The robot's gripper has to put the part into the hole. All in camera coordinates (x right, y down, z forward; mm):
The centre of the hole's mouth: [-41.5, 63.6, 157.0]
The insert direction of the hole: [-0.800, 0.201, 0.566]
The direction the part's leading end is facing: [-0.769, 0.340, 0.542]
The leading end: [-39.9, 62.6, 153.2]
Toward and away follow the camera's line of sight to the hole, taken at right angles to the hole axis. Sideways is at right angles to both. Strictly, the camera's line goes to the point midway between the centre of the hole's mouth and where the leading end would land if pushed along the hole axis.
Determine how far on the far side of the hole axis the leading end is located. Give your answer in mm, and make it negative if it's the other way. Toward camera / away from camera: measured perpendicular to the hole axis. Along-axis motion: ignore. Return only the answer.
-2.2

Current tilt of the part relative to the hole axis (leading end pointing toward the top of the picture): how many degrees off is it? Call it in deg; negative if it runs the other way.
-8

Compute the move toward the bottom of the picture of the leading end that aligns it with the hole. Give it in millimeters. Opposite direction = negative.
-0.5
